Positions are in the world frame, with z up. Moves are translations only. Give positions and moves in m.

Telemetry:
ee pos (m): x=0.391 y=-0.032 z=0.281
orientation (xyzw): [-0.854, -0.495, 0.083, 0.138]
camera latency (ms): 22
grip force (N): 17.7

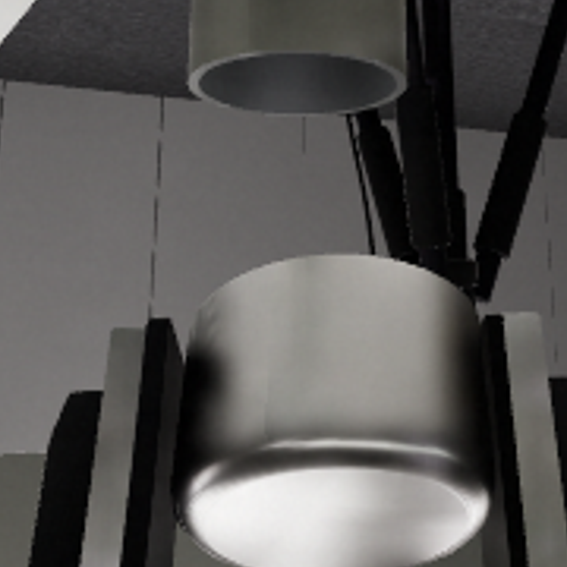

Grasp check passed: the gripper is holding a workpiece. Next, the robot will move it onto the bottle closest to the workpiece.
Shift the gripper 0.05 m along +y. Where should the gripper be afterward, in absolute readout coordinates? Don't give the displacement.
x=0.391 y=0.018 z=0.281
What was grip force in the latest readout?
17.7 N
